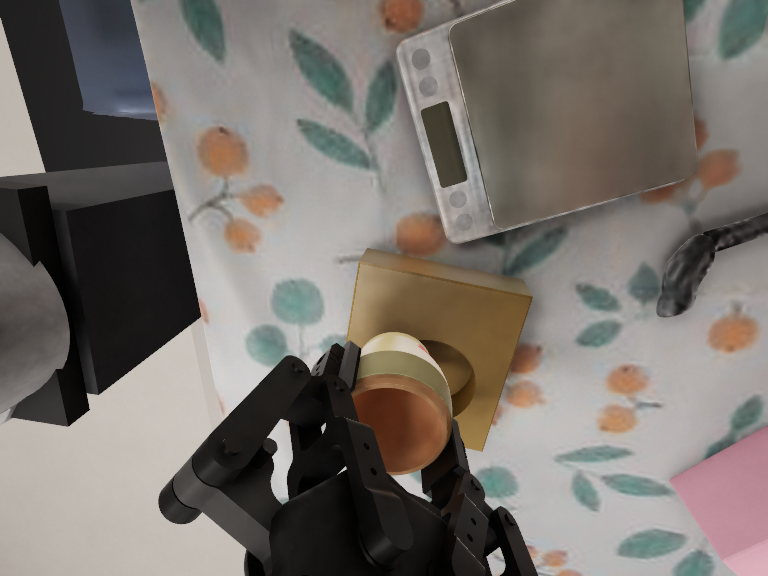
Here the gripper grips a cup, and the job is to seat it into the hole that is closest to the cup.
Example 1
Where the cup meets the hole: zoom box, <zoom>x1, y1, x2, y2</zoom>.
<zoom>310, 220, 560, 470</zoom>
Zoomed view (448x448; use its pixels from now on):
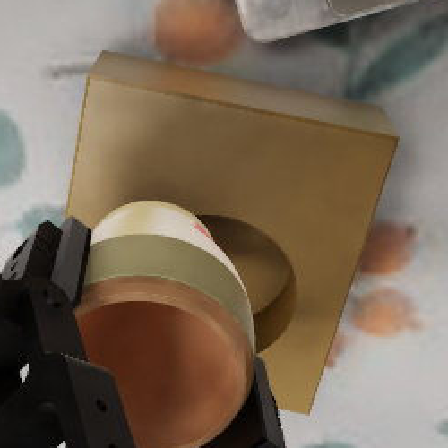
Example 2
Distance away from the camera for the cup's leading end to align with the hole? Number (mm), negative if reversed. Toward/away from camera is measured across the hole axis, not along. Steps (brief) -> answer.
Leading end at (151,256), hole at (209,292)
Gap along the axis ≈ 5.2 mm
Pushed straight in, it lands at (153,248)
Its miss has a component of 36.4 px nearer to the camera
Scale that way ≈ 2.7 px/mm
Offset = 36.4 / 2.7 = 13.5 mm
So: 13.5
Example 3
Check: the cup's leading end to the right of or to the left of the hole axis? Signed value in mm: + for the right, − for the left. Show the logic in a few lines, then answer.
Leading end at (151,256), hole at (209,292)
Gap along the axis ≈ 5.2 mm
Pushed straight in, it lands at (153,248)
Its miss has a component of 61.1 px to the left
Scale that way ≈ 3.11 px/mm
Offset = 61.1 / 3.11 = 19.6 mm
So: -19.6
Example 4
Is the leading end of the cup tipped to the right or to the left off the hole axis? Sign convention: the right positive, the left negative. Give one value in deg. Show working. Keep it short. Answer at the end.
Leading end at (151,256)
50 mm back along its center line: (143,364)
If it were straight, that would be at (132,356)
The difference has a component of 11.3 px to the right
At about 3.95 px/mm, that's 11.3 / 3.95 = 2.9 mm
Its tail end leans asin(2.9 / 50) = 3° that way, so its leading end points to the left
So: -3
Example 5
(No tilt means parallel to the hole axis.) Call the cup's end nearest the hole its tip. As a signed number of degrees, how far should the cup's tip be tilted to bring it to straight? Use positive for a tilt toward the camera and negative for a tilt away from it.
-2°
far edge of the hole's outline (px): (200,362)
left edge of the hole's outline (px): (125,280)
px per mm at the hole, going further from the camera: 2.7
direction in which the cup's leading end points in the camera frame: [0.07, -0.38, 0.92]
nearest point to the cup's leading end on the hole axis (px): (209,301)
